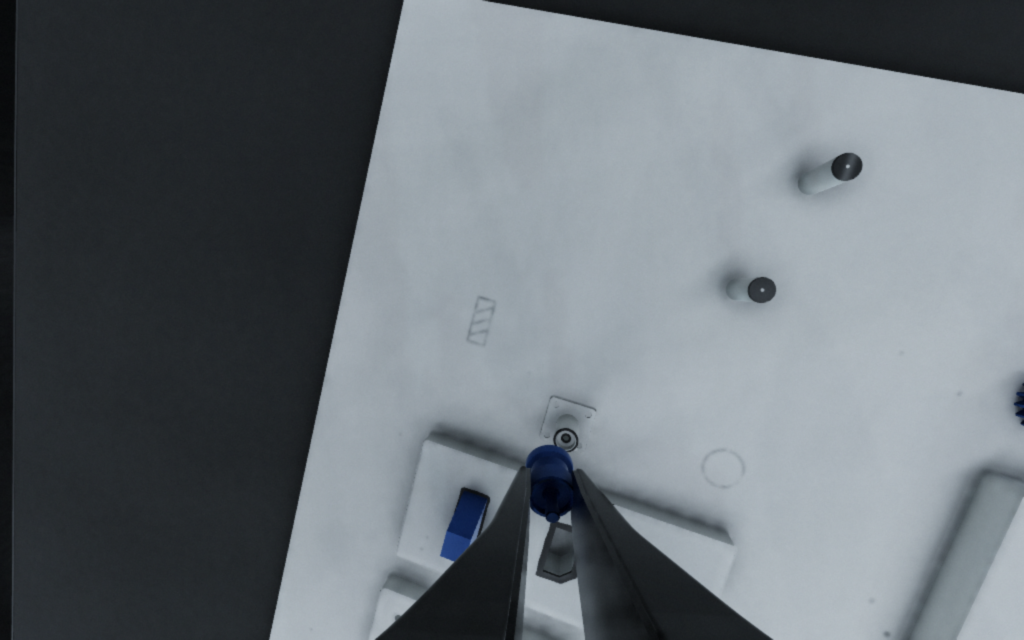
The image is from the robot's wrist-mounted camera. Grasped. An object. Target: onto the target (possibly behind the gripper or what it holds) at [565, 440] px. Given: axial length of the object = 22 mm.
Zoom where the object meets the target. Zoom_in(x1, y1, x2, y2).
zoom_in(490, 420, 630, 560)
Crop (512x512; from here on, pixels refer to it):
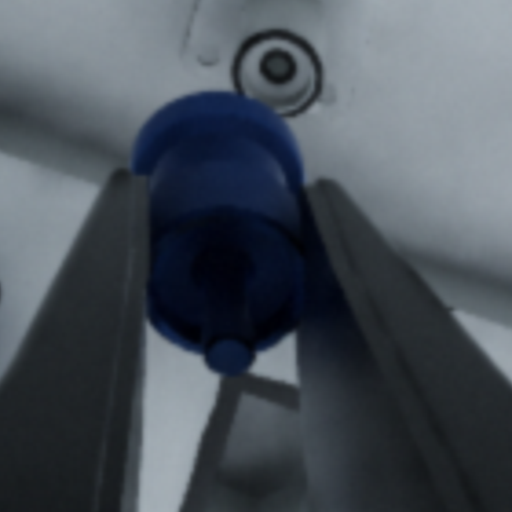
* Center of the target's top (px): x=277, y=76
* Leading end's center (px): x=215, y=163
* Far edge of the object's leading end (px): x=203, y=236
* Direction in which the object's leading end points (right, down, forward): [0.05, -0.26, 0.97]
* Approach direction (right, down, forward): [0.17, -0.09, 0.98]
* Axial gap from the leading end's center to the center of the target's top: 14.4 mm
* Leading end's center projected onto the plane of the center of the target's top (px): x=228, y=94
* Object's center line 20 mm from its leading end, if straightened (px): x=192, y=290

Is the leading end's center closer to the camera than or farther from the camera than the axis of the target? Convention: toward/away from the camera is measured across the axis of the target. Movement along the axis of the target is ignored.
Farther

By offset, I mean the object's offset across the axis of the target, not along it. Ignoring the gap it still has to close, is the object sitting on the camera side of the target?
No

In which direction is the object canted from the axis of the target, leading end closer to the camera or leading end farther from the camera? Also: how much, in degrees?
Closer, 9°

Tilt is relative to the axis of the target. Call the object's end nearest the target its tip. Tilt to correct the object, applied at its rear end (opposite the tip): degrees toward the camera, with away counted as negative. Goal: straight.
9°

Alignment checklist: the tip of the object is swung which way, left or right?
left

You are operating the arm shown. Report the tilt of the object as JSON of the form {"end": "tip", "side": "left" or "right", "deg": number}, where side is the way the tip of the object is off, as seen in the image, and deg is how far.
{"end": "tip", "side": "left", "deg": 8}

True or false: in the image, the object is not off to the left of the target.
False

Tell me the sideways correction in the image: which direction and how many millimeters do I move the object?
Right, 4.1 mm
